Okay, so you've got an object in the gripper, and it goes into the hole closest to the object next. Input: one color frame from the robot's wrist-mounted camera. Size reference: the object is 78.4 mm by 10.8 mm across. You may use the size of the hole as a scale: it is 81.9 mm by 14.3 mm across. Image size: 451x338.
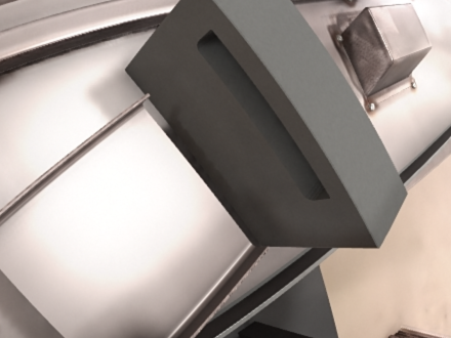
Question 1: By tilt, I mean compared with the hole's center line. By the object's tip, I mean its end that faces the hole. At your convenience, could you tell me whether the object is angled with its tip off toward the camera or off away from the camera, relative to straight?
Away
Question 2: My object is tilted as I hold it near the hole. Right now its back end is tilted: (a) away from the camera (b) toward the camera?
b
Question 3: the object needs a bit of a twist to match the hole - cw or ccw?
cw
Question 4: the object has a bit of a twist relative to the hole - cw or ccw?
ccw
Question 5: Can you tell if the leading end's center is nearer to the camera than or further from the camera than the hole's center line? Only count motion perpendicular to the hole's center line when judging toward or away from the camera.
further
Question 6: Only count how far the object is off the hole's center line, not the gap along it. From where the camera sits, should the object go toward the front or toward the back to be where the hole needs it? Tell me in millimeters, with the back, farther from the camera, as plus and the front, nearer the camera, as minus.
-16.0 mm
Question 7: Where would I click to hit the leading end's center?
(206, 176)
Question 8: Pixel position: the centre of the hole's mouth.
(265, 120)
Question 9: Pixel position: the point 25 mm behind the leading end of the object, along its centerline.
(163, 217)
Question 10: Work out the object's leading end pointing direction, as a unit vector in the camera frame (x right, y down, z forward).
[0.68, -0.64, 0.36]
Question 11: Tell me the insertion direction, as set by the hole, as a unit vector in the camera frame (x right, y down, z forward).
[0.69, -0.65, 0.32]
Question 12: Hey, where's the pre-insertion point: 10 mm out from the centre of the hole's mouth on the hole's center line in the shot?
(251, 134)
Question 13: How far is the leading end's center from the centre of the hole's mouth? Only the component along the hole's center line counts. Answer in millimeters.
28.4 mm
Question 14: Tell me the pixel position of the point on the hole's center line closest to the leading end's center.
(222, 163)
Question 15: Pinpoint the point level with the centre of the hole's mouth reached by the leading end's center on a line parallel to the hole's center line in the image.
(247, 135)
